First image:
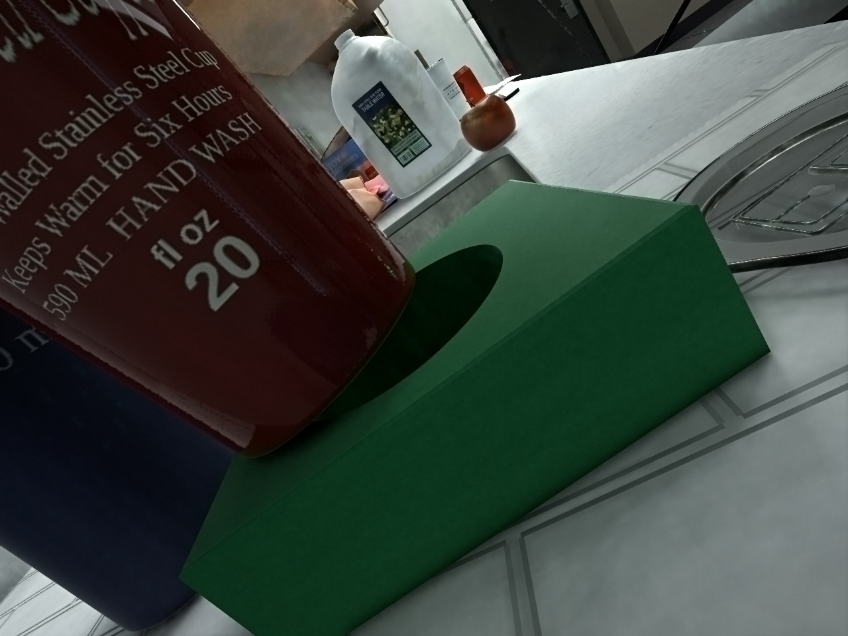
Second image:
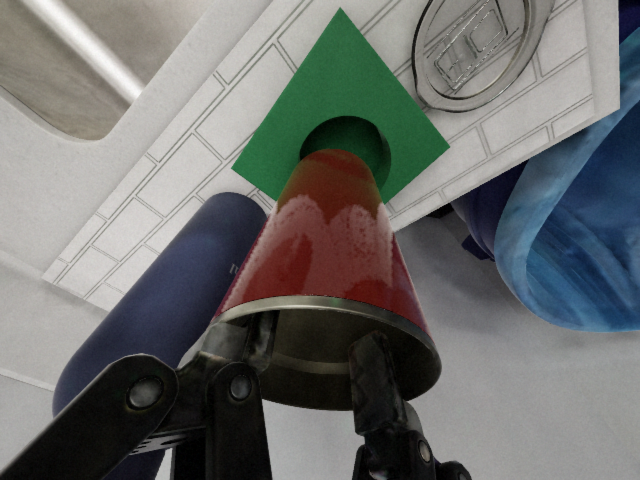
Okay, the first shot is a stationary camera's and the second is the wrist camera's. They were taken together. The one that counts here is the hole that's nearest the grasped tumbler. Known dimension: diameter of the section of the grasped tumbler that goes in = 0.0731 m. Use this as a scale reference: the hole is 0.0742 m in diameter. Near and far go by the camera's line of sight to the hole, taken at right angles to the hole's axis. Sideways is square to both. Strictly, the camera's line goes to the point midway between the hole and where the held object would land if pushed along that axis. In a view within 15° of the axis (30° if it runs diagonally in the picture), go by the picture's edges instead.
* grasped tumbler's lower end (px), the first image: [331, 356]
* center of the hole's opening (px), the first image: [394, 324]
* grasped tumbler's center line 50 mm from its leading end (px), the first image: [186, 231]
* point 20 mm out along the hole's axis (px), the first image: [351, 271]
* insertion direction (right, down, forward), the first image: [0.59, 0.74, 0.32]
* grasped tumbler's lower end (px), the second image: [331, 190]
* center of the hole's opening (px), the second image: [344, 167]
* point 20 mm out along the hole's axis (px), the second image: [346, 176]
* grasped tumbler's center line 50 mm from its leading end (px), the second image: [328, 226]
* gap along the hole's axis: 0.0048 m
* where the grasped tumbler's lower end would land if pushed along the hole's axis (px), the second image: [331, 187]
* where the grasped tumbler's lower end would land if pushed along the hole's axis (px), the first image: [342, 368]
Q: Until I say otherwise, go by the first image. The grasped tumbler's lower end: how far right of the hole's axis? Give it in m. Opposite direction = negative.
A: -0.0198
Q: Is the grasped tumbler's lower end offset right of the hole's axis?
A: no
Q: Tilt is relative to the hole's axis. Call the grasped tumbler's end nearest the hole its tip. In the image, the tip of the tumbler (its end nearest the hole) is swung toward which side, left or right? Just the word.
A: right
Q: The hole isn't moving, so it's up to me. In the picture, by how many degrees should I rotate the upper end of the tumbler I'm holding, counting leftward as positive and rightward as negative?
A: -7°
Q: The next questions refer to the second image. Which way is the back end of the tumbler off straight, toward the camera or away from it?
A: Away from the camera, by 4°.
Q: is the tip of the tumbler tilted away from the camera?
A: no
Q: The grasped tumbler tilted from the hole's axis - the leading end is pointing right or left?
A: right
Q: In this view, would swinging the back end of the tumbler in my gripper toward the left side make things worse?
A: Yes
